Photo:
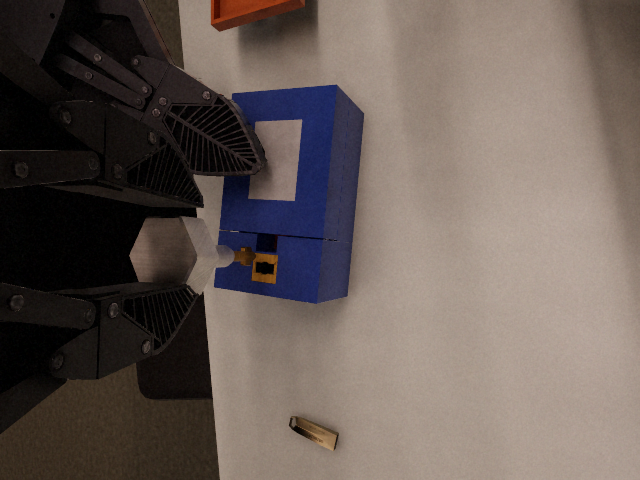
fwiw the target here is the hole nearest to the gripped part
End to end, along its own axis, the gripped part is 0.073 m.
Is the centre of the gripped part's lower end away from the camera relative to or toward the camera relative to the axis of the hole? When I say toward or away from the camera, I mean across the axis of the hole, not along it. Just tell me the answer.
Away

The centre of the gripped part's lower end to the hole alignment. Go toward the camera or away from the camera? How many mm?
1.4 mm toward

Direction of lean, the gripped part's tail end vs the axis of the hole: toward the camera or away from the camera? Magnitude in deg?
1° away

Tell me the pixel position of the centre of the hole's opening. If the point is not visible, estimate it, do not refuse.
(264, 268)

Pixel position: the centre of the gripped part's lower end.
(254, 256)

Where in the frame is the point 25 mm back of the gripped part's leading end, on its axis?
(228, 256)

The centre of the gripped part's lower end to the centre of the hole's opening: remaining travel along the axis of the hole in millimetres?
9.3 mm

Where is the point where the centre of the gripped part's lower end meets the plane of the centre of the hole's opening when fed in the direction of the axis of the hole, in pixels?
(262, 256)

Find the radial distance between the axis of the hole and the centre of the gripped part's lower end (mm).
7.6
